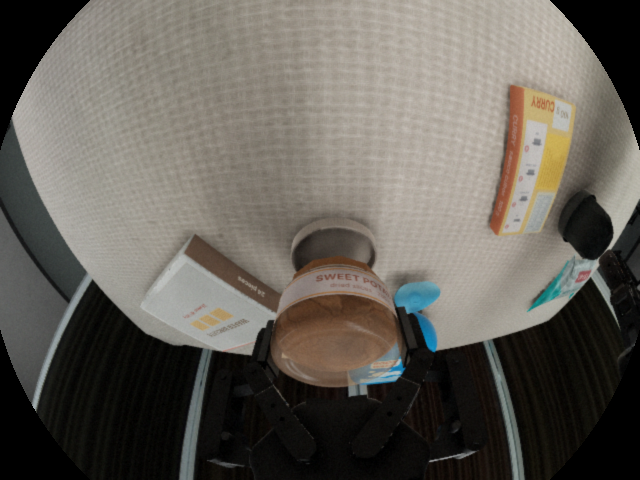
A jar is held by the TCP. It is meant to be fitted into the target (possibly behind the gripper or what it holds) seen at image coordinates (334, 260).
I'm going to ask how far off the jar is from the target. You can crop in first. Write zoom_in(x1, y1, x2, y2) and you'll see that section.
zoom_in(190, 190, 420, 420)
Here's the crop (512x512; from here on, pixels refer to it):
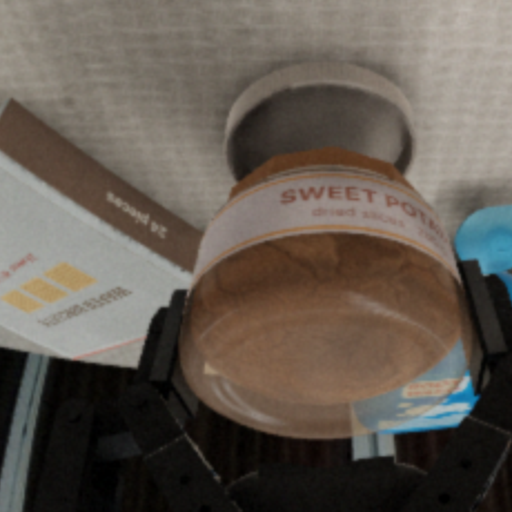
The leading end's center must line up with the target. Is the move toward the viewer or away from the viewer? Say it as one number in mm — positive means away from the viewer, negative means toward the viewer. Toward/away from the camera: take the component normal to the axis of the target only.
+3
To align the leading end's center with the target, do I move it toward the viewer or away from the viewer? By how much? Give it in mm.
3 mm away
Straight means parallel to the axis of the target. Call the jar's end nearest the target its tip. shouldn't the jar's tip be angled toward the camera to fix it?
yes
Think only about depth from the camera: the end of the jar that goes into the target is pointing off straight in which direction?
Away from the camera
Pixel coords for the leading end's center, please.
[323, 235]
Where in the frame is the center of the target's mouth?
[321, 157]
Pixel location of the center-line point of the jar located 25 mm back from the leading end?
[324, 286]
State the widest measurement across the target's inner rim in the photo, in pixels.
183
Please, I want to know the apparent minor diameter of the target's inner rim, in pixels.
127
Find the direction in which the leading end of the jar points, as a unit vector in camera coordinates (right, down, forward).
[0.04, -0.47, 0.88]
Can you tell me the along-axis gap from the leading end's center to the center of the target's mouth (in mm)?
42
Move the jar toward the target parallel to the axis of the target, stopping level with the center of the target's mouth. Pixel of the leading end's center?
[320, 152]
